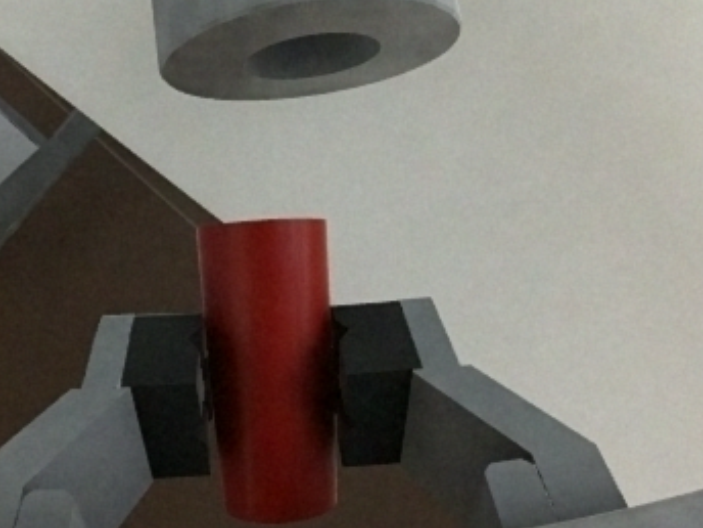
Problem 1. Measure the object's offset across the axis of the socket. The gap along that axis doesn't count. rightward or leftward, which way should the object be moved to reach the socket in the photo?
rightward
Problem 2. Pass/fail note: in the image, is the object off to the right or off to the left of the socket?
Off to the left
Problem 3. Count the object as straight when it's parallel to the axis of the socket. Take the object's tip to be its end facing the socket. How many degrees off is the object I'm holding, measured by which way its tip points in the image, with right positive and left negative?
4°
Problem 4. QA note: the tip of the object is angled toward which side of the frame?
Right
